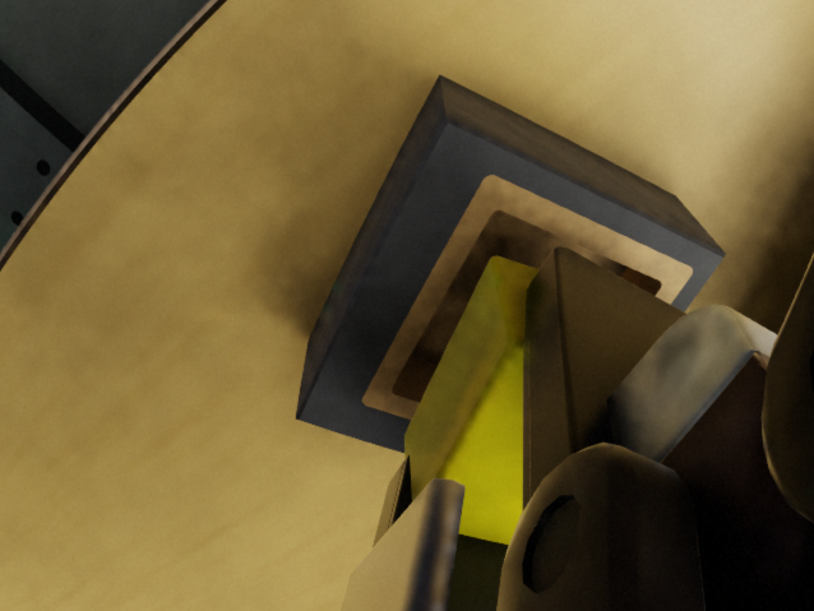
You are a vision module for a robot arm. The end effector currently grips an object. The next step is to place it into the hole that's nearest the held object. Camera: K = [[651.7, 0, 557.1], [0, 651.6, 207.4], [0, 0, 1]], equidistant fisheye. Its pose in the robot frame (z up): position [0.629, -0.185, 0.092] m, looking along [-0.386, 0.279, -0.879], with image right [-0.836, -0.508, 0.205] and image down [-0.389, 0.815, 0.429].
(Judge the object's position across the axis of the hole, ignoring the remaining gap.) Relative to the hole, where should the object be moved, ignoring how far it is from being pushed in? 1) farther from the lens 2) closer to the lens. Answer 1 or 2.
2
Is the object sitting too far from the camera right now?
Yes
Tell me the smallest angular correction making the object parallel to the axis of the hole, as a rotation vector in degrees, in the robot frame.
[0, 0, 0]
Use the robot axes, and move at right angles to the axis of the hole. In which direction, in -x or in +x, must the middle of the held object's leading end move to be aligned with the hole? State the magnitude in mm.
+x, 1.2 mm
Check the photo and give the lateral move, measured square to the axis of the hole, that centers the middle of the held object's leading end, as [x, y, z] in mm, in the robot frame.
[1.2, -1.6, 0.0]
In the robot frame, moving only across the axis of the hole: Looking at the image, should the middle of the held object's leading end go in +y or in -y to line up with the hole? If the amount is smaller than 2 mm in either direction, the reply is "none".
none
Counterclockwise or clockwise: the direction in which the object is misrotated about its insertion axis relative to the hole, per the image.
counterclockwise
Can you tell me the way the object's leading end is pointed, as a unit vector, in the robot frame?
[0.00, 0.00, -1.00]
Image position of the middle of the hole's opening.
(524, 340)
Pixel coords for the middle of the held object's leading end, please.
(533, 376)
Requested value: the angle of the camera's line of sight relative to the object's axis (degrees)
42°
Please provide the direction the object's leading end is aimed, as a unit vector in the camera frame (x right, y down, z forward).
[-0.20, -0.43, 0.88]
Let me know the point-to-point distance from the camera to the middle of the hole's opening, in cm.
9.1 cm
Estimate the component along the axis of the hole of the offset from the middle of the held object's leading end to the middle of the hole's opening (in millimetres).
5.5 mm
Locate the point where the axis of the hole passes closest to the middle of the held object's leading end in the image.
(531, 365)
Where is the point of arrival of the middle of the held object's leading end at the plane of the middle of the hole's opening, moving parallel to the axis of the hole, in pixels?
(526, 351)
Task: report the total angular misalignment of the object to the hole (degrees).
0°
